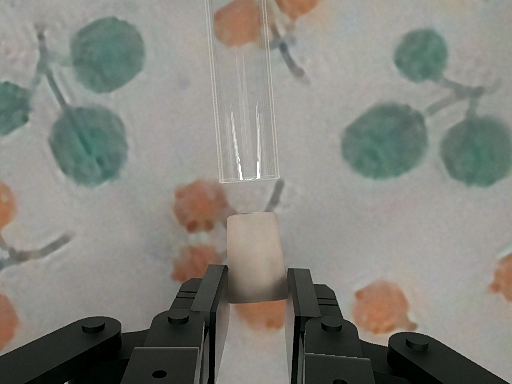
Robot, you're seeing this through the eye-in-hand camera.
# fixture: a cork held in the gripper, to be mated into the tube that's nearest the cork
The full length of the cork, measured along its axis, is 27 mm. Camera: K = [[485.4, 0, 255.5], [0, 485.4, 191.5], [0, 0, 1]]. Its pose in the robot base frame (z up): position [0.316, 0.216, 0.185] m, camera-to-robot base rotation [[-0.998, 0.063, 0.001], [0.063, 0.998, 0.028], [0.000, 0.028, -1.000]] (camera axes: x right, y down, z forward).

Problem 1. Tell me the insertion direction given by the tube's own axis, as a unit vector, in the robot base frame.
[0.02, -1.00, 0.00]
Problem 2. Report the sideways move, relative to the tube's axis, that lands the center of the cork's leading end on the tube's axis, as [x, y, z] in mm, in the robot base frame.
[-0.2, 0.0, -1.5]
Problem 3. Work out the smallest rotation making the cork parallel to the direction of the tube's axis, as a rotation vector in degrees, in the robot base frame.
[-11, 0, 0]
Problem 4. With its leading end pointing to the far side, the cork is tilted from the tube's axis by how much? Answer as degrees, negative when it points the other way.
11
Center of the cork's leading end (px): (251, 215)
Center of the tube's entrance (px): (249, 180)
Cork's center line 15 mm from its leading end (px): (255, 262)
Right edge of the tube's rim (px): (276, 178)
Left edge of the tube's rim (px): (223, 182)
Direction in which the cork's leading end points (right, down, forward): [-0.08, -0.98, 0.16]
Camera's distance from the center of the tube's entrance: 15.7 cm
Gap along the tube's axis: 11.1 mm
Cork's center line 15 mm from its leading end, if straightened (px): (255, 261)
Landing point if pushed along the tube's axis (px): (249, 180)
